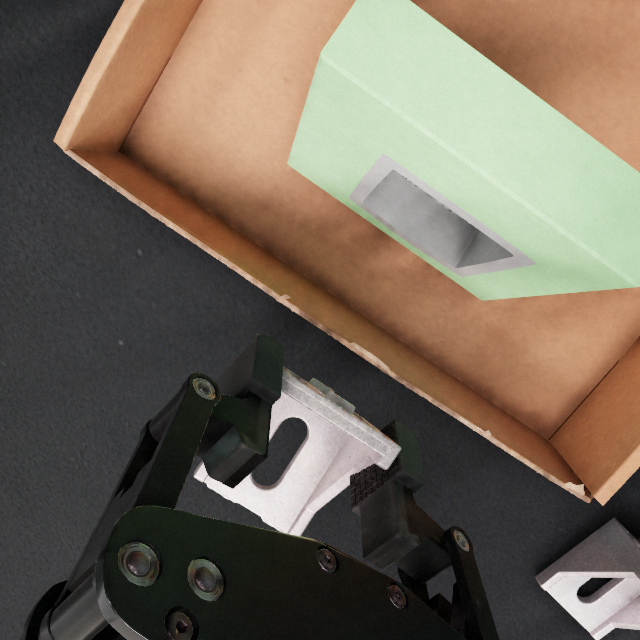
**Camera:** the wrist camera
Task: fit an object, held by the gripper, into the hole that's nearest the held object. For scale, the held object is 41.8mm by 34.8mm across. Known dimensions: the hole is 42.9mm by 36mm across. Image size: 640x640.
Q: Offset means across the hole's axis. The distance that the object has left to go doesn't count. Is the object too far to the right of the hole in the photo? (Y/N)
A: Y

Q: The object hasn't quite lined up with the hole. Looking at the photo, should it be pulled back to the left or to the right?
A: It should be pulled back to the left.
